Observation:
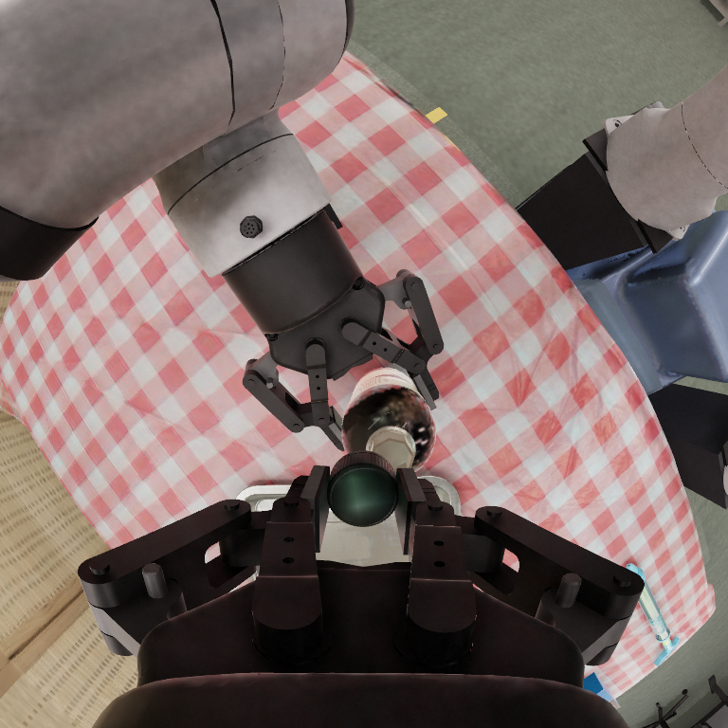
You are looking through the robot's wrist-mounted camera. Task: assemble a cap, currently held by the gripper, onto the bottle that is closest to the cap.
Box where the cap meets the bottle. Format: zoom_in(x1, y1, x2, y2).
zoom_in(300, 400, 460, 560)
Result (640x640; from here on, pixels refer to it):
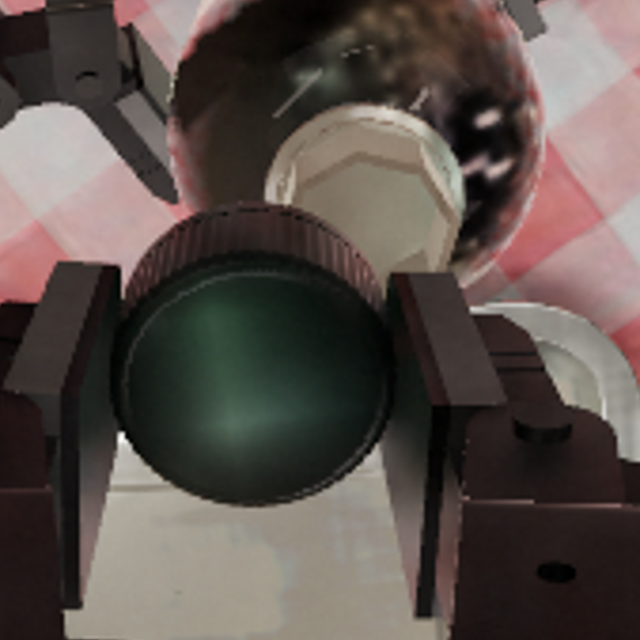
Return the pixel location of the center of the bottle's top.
[369, 238]
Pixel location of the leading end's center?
[253, 324]
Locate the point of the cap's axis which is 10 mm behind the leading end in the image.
[253, 361]
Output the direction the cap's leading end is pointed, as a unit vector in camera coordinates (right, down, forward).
[0.00, -0.08, 1.00]
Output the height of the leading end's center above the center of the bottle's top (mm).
33.1
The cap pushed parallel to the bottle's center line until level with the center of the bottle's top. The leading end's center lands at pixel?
[262, 226]
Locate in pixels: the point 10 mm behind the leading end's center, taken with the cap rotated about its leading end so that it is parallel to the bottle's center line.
[250, 362]
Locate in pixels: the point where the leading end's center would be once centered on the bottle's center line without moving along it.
[381, 338]
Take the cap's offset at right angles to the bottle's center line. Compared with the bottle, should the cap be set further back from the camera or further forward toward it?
Further back
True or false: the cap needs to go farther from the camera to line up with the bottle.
True
